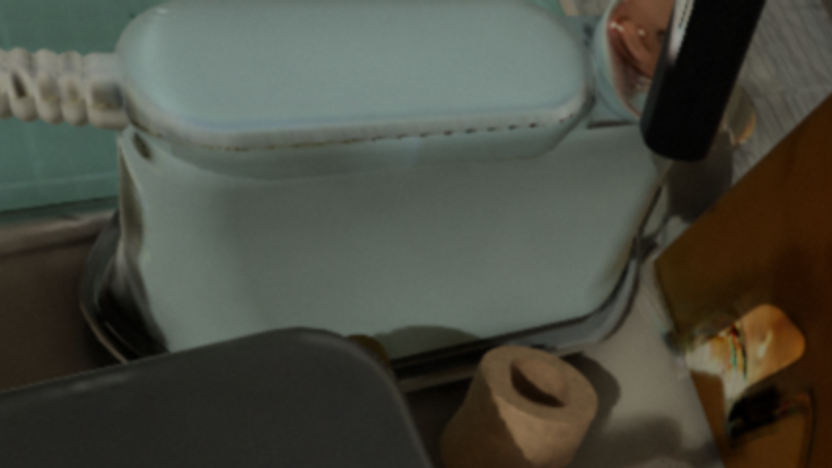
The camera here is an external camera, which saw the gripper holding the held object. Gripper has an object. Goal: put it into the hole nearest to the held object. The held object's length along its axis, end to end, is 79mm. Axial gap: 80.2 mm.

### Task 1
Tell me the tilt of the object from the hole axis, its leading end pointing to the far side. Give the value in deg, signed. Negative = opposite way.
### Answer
14
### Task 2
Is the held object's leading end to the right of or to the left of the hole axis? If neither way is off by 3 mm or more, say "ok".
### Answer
Right
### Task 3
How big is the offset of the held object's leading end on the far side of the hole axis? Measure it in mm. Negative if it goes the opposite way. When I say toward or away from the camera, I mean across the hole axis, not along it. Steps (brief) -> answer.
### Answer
Leading end at [672, 141], hole at [540, 382]
Gap along the axis ≈ 80.2 mm
Pushed straight in, it lands at [553, 396]
Its miss has a component of 7.4 px to the near side
Scale that way ≈ 1.75 px/mm
Offset = 7.4 / 1.75 = 4.2 mm
So: -4.2
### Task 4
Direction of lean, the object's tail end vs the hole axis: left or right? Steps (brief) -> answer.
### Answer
Leading end at [672, 141]
30 mm back along its center line: [713, 16]
If it were straight, that would be at [731, 17]
The difference has a component of 16.2 px left
At about 4.52 px/mm, that's 16.2 / 4.52 = 3.6 mm
Its tail end leans asin(3.6 / 30) = 7° that way, so its leading end points right
So: Left
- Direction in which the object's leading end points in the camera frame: [-0.20, 0.72, 0.66]
